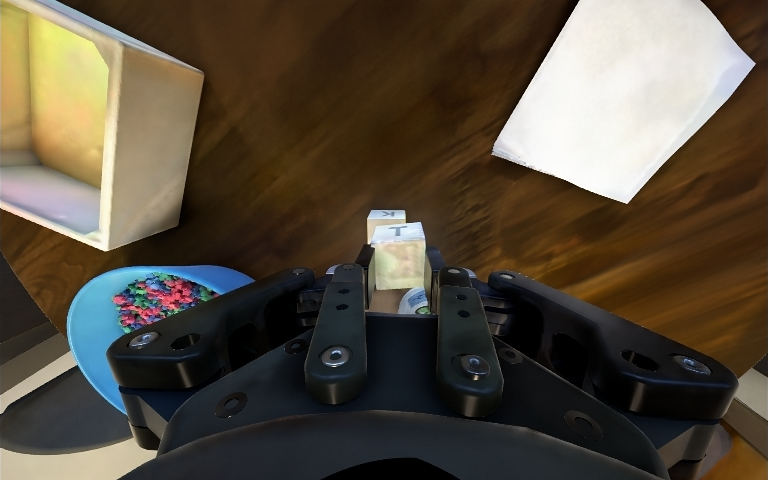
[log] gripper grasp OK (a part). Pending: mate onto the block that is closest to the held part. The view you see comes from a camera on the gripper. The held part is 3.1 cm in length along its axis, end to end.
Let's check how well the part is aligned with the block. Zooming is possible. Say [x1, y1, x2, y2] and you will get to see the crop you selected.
[350, 180, 460, 290]
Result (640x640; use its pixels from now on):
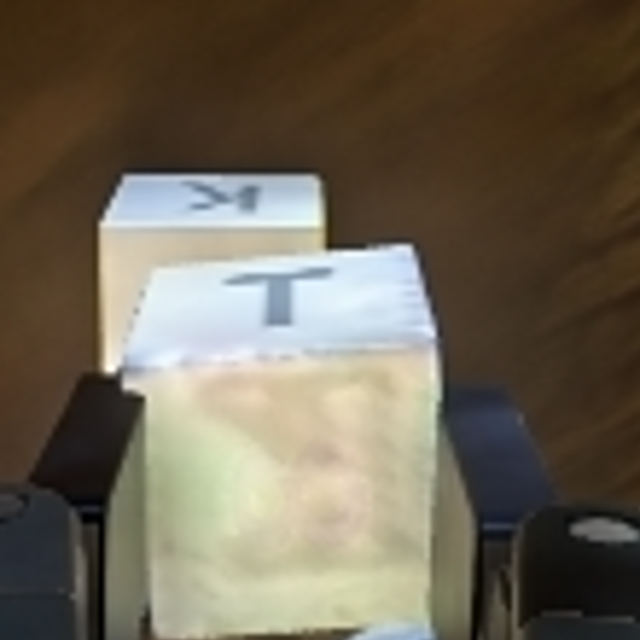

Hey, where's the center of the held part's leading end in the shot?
[290, 379]

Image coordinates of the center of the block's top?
[210, 331]

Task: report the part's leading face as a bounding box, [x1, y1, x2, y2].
[145, 242, 430, 506]

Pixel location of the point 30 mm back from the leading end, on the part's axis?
[291, 490]

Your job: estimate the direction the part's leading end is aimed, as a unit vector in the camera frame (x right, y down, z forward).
[0.06, -0.34, 0.94]

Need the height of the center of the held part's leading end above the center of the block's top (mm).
27.1 mm

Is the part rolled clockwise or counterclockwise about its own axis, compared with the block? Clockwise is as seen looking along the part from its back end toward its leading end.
counterclockwise

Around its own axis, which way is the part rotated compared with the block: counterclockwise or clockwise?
counterclockwise

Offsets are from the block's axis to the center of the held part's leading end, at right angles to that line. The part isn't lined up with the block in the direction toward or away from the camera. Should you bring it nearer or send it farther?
Farther

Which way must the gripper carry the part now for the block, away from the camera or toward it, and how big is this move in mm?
Away from the camera, 4.6 mm.

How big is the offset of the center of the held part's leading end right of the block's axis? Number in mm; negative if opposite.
+10.3

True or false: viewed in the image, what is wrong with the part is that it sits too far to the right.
True
